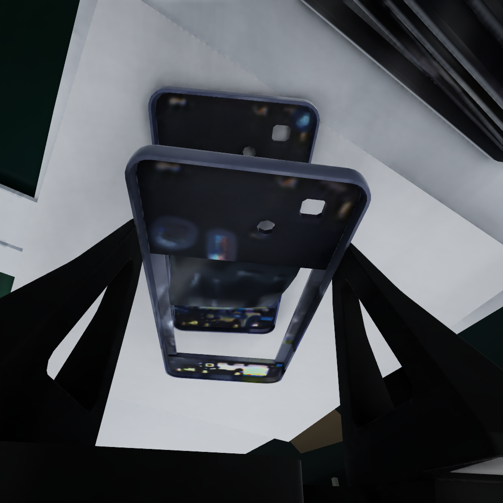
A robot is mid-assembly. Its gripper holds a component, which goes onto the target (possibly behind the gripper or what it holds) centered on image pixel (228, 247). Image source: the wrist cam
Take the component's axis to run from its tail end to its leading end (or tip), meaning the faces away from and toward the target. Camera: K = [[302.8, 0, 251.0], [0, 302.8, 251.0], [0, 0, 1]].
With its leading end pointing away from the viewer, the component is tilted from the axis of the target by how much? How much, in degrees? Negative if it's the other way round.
-8

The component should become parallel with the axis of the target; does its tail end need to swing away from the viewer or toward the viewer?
Toward

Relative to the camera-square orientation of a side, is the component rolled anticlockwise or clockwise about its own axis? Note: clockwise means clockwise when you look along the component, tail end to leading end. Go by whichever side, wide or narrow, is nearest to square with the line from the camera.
Clockwise

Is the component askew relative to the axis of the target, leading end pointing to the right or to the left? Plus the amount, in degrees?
1° right

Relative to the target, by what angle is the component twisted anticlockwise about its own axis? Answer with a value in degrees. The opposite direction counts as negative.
-2

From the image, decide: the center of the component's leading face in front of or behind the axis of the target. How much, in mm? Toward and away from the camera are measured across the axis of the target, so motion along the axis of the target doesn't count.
5.3 mm behind

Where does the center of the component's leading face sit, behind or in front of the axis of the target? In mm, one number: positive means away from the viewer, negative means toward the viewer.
5.3

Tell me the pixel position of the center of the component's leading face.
(233, 304)

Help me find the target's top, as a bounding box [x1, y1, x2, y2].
[144, 85, 325, 335]

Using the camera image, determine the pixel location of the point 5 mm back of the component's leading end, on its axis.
(233, 313)

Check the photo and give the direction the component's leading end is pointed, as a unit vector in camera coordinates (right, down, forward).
[0.02, -0.72, 0.69]

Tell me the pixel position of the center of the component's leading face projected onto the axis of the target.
(224, 297)

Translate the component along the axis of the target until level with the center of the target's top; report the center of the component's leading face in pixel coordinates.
(235, 254)

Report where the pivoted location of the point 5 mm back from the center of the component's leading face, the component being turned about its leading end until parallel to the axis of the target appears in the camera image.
(233, 312)
